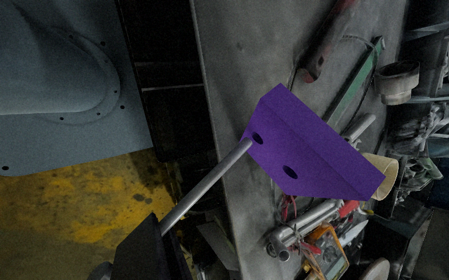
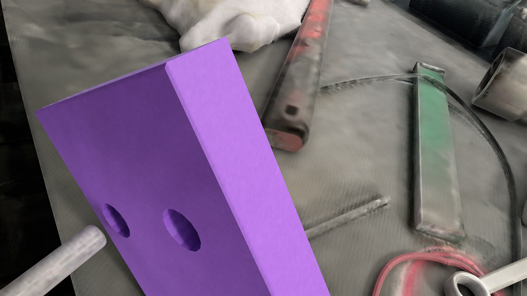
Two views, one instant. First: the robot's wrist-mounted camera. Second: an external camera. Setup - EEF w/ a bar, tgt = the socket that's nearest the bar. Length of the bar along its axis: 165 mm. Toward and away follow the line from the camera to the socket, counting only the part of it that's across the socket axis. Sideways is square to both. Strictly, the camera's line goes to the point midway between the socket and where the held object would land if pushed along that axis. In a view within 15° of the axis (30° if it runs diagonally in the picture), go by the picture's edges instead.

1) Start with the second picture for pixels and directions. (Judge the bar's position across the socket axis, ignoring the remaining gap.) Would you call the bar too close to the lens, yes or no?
No
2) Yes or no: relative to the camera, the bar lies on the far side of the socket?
Yes
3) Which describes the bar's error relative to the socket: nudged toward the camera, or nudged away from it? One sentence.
It's nudged away from the camera.
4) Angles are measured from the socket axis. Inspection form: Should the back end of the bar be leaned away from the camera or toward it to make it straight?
The back end should be leaned 5° away from the camera.
